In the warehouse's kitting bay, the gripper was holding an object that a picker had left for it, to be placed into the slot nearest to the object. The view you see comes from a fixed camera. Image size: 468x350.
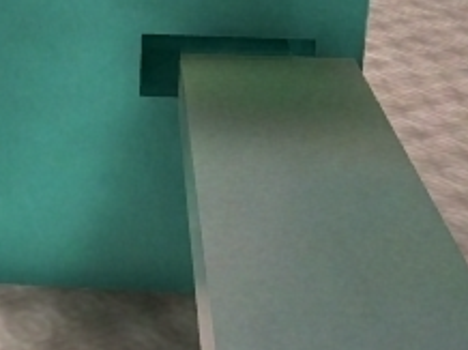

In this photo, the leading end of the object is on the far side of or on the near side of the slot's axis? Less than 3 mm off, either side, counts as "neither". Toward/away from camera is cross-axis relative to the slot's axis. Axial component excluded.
neither
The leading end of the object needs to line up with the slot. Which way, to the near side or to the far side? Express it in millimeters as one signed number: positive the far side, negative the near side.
-2
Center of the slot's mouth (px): x=226, y=68
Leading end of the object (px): x=264, y=84
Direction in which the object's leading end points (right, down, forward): [0.07, -0.32, 0.94]
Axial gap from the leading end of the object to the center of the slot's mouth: 4 mm
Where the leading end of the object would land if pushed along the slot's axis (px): x=261, y=73
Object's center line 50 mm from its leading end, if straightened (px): x=325, y=292
